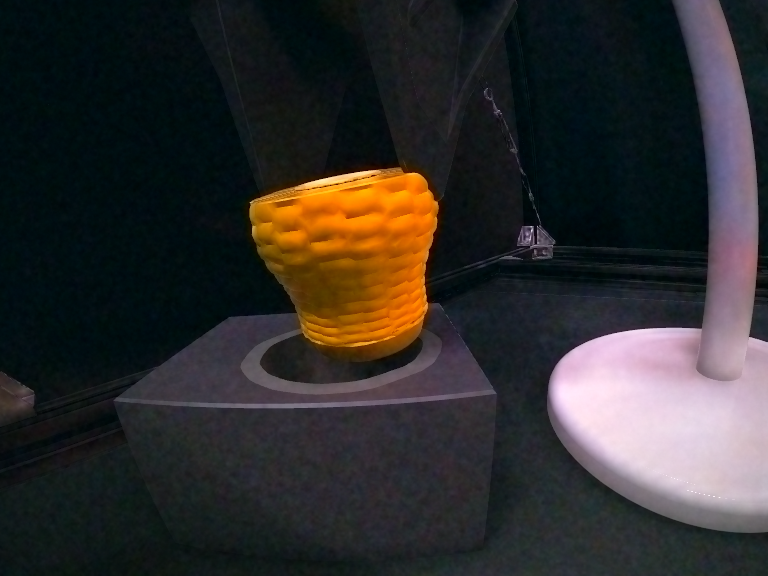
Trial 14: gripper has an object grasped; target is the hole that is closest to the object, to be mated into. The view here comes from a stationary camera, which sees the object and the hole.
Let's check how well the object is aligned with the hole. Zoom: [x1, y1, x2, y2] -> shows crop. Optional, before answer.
[160, 70, 570, 480]
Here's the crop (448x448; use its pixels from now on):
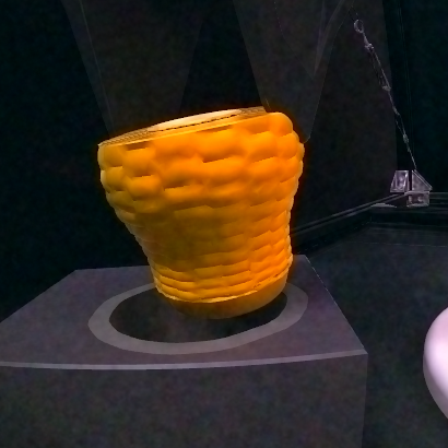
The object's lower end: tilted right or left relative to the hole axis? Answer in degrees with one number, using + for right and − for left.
6
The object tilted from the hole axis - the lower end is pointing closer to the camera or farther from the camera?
farther
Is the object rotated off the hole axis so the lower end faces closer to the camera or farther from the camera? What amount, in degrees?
10° farther
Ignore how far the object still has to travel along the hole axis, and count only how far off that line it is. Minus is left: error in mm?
7 mm
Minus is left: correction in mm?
-7 mm
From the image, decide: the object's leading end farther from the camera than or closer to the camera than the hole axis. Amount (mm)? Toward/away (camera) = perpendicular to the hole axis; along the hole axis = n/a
2 mm farther
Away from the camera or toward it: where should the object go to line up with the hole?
Toward it
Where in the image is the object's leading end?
(227, 287)
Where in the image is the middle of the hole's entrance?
(197, 304)
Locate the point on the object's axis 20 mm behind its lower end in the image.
(209, 198)
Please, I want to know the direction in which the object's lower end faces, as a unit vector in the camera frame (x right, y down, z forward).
[0.16, 0.92, 0.36]
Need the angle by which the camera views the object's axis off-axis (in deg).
62
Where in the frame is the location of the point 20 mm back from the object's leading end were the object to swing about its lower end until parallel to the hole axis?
(219, 193)
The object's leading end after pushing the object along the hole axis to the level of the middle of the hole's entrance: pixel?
(228, 299)
